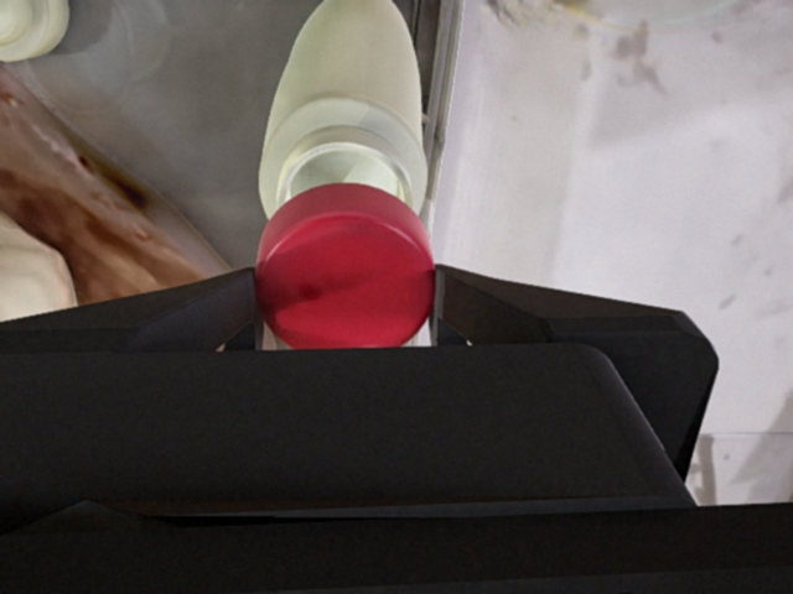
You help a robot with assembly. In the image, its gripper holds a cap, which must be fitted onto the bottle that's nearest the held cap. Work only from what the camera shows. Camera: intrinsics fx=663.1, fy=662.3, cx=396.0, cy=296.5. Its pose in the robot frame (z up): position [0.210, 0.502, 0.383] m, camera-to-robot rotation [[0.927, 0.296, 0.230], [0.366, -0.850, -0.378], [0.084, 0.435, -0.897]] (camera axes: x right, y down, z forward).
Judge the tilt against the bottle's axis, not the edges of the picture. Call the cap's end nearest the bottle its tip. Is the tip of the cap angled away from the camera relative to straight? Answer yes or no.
no
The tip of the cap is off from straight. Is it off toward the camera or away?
toward
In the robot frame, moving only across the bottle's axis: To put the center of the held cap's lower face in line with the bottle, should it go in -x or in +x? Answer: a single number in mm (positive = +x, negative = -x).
-2
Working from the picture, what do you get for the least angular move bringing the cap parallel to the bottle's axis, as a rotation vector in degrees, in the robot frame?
[-9, -2, 0]
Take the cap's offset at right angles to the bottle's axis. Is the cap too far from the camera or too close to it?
Too far from the camera, by 6 mm.
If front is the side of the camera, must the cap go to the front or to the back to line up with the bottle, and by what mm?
To the front, 6 mm.
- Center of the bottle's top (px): (345, 210)
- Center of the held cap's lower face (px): (346, 261)
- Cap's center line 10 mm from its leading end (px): (346, 285)
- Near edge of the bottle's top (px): (342, 141)
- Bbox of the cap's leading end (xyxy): [258, 181, 431, 329]
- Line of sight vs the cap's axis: 32°
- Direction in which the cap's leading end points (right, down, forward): [-0.07, -0.57, 0.82]
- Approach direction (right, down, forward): [-0.08, -0.43, 0.90]
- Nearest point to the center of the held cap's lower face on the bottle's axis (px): (346, 233)
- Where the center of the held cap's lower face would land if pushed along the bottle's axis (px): (344, 235)
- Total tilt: 9°
